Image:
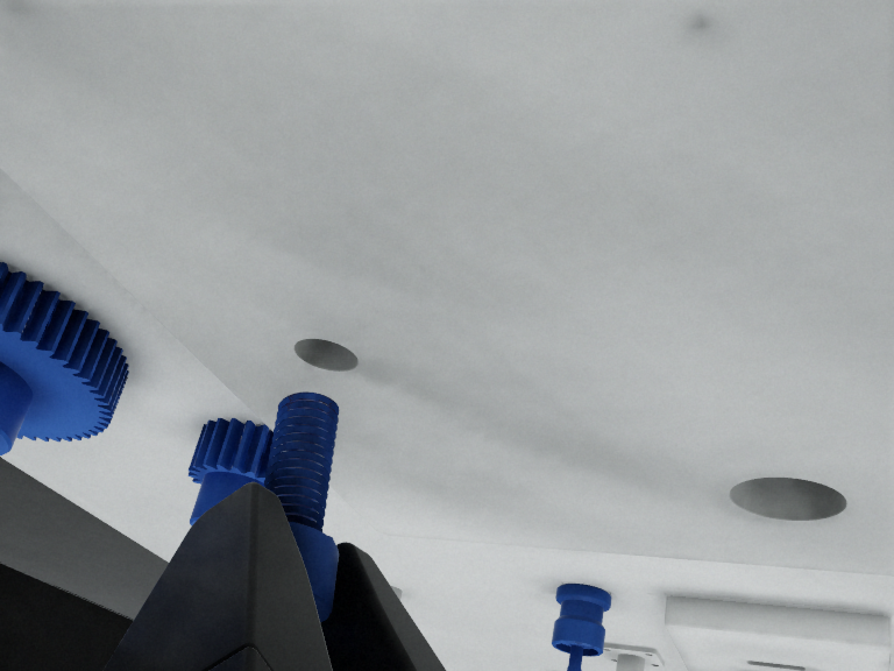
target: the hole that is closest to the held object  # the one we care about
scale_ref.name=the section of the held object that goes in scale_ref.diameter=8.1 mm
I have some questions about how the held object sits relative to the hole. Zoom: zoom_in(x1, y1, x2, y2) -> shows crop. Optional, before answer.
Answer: zoom_in(230, 280, 530, 580)
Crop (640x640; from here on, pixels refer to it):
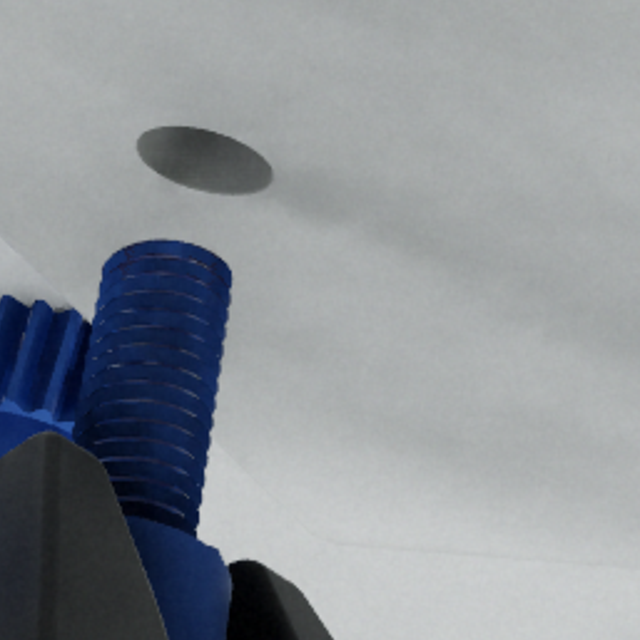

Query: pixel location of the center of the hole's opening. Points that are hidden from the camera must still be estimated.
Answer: (204, 163)

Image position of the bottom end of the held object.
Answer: (168, 275)

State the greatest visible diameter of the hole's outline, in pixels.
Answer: 138 px

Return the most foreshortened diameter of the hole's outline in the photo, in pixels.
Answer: 59 px

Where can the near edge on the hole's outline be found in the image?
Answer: (212, 133)

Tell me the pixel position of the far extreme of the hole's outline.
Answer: (196, 190)

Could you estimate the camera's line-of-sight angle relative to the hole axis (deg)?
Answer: 65 deg

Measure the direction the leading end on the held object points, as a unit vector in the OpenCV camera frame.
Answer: [0.05, -0.77, 0.64]

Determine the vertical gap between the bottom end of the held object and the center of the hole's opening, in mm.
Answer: 9.6 mm

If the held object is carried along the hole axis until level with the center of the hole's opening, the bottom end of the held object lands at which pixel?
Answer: (206, 143)

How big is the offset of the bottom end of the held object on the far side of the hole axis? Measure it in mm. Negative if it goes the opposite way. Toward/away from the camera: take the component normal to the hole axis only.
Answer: -2.9

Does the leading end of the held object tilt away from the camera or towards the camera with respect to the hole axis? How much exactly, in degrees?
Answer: away, 12 deg

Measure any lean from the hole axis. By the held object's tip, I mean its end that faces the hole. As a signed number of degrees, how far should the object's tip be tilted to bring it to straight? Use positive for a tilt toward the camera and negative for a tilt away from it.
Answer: +12°

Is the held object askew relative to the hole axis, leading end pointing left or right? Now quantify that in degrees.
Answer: left, 6 deg

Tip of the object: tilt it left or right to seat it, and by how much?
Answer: Right by 6°
